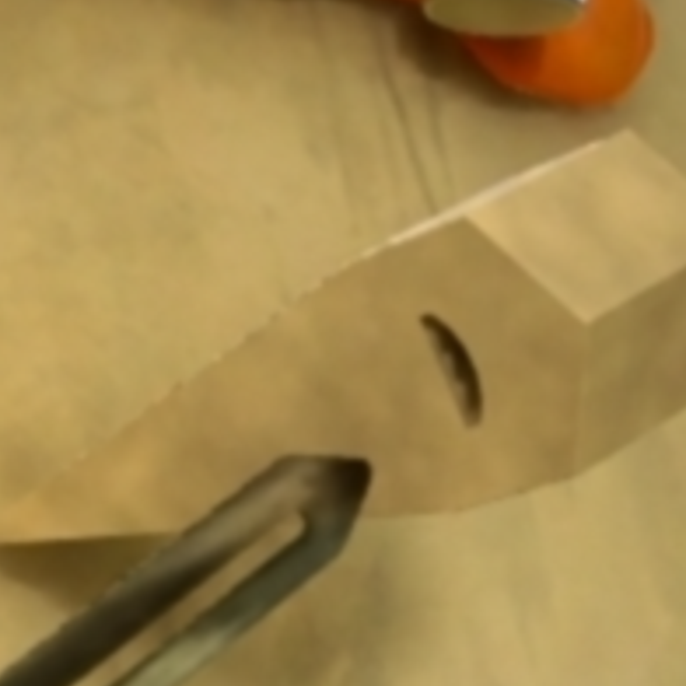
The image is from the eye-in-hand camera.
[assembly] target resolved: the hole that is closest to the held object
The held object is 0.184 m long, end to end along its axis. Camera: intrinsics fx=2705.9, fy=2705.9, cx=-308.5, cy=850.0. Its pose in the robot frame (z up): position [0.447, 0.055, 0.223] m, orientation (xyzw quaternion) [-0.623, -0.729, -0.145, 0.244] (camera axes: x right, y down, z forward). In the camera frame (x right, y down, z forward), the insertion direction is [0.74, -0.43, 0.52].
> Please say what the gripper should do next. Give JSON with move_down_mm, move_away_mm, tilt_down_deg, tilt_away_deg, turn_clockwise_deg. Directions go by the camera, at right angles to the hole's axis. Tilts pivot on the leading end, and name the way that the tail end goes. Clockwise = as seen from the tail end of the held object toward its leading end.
{"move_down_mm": -3.4, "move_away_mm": -7.4, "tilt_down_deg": -5, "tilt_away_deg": -4, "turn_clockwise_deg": 0}
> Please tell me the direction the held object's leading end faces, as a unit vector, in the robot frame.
[-0.66, 0.75, 0.06]
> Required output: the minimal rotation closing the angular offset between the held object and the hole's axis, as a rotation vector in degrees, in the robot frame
[-3, -2, -5]
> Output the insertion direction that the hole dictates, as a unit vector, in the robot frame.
[-0.59, 0.81, 0.00]
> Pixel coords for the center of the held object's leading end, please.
(368, 466)
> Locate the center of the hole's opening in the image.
(457, 368)
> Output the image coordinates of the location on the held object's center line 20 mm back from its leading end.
(217, 577)
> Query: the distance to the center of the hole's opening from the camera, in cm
23.9 cm
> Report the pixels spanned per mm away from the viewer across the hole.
9.6
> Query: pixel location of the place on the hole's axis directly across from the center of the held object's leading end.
(408, 397)
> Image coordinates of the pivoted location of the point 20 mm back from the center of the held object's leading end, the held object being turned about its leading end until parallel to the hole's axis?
(218, 553)
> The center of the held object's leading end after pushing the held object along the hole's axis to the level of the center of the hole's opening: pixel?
(417, 437)
